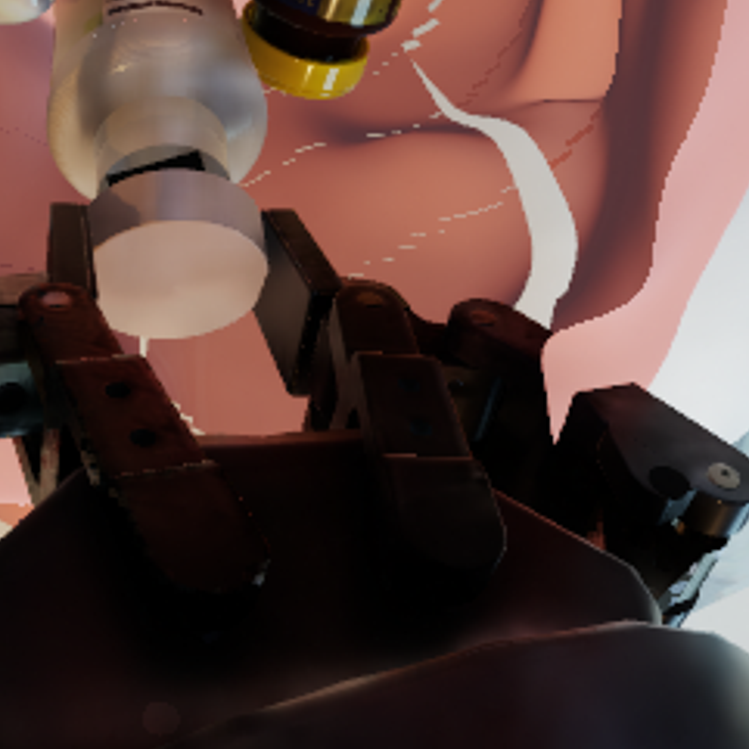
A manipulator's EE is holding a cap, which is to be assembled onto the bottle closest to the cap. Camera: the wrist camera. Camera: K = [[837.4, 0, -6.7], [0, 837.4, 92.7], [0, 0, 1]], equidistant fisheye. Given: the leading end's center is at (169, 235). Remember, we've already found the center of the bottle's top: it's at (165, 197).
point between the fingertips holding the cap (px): (167, 249)
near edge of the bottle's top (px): (159, 144)
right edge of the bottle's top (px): (233, 189)
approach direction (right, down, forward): [0.09, -0.57, 0.82]
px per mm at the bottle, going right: 4.5
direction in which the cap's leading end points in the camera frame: [0.09, -0.63, 0.77]
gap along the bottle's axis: 1.4 cm
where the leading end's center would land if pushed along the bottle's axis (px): (164, 191)

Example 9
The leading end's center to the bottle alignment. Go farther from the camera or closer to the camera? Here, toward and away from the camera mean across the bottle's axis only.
farther

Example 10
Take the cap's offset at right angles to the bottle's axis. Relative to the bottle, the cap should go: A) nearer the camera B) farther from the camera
B

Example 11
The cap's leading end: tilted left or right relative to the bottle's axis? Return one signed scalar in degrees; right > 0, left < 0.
1
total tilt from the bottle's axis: 4°
